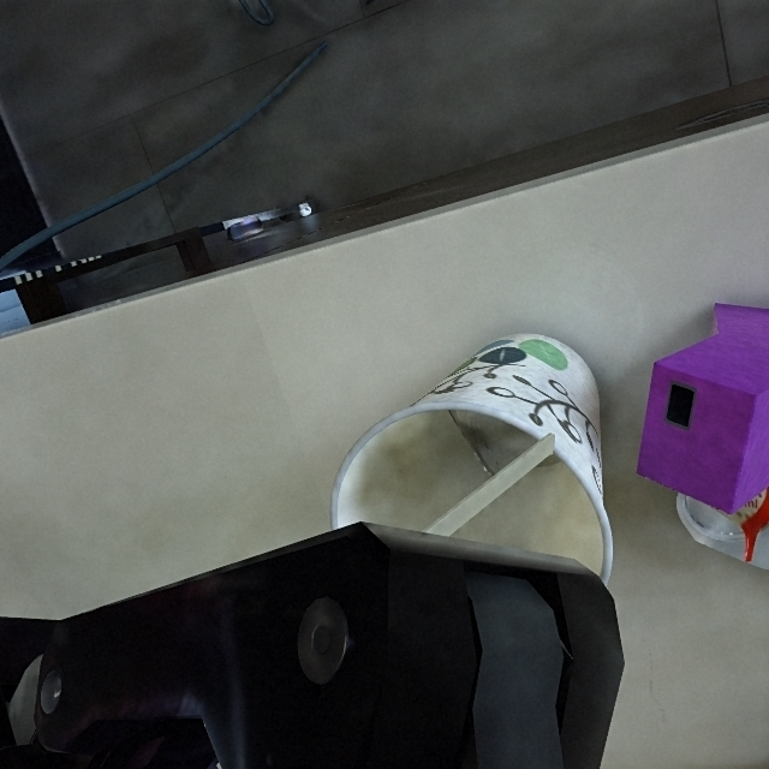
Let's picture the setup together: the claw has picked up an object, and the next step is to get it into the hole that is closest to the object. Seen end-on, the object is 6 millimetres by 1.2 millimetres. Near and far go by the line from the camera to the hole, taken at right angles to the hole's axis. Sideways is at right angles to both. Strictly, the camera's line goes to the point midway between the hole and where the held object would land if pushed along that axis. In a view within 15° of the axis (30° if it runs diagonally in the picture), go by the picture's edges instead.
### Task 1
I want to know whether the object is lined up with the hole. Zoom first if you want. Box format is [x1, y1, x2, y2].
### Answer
[429, 290, 769, 630]
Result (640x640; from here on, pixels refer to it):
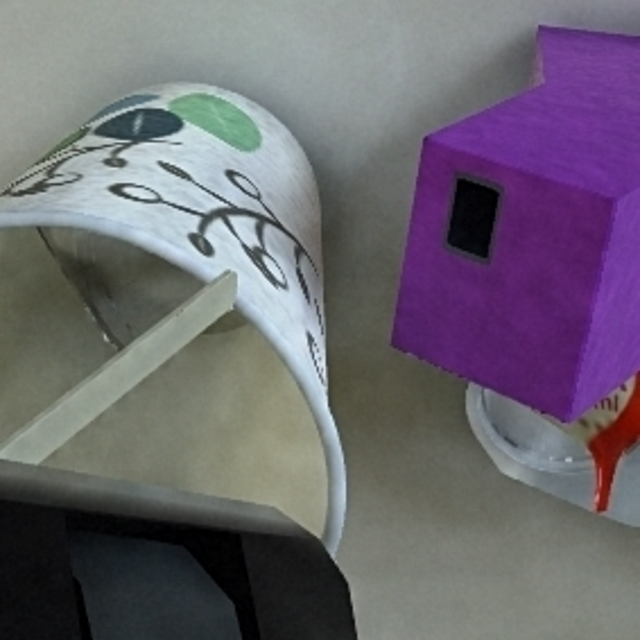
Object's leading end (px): (234,284)
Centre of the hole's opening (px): (472,218)
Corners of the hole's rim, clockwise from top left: (458,177), (499,191), (487,259), (446,244)
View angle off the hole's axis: 34 deg
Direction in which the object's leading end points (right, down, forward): [0.63, -0.32, 0.71]
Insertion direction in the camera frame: [0.76, -0.26, 0.60]
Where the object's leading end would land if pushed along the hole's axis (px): (418,194)
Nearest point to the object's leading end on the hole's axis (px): (289,314)
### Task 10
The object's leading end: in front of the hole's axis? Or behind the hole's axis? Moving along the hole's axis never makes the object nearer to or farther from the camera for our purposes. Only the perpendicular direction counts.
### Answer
Behind
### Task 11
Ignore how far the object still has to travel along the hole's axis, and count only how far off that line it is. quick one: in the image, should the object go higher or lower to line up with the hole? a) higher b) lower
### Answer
b
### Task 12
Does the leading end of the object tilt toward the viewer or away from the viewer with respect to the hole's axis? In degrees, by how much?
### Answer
Away, 7 deg
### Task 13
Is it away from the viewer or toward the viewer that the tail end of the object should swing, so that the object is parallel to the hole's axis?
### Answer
Away
